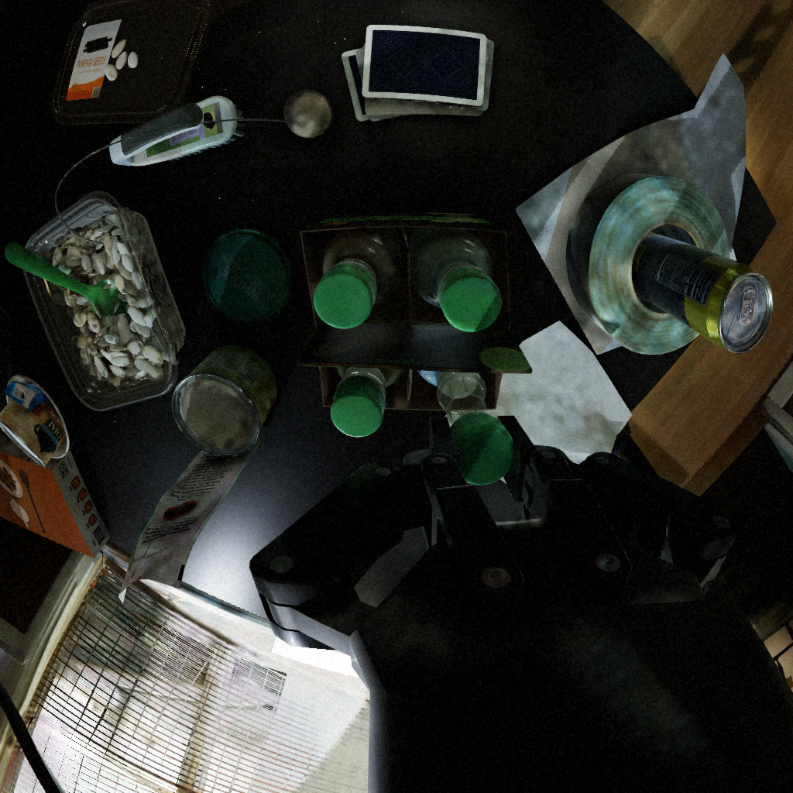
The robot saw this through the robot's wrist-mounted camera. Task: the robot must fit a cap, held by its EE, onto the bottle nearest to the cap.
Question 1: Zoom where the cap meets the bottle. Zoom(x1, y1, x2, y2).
zoom(390, 340, 540, 490)
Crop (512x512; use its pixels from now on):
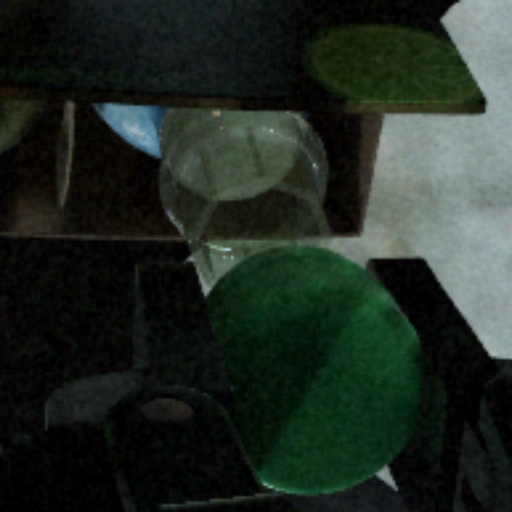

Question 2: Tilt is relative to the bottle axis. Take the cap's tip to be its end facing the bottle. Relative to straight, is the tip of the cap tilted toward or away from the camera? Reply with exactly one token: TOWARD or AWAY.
AWAY

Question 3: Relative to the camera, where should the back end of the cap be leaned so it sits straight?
Away from the camera

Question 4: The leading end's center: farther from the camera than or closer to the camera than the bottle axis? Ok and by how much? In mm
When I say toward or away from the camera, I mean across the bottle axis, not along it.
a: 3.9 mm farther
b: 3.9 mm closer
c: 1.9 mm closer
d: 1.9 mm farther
c

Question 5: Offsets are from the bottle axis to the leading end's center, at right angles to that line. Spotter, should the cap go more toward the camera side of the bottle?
No

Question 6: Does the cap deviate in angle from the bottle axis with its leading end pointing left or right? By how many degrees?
left, 6 degrees

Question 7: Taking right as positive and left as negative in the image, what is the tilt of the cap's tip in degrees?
-6°

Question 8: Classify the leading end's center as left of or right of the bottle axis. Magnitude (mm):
right, 0.6 mm

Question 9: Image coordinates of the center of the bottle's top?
[260, 240]

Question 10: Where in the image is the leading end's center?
[291, 342]

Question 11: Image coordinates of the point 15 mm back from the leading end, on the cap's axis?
[316, 385]

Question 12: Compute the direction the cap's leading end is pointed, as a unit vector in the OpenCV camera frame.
[0.00, -0.22, 0.98]

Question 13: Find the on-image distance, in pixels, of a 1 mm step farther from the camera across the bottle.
5.9

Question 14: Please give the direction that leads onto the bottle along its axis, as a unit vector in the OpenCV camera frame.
[0.01, -0.50, 0.86]

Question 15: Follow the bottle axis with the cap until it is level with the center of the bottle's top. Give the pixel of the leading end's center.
[261, 228]
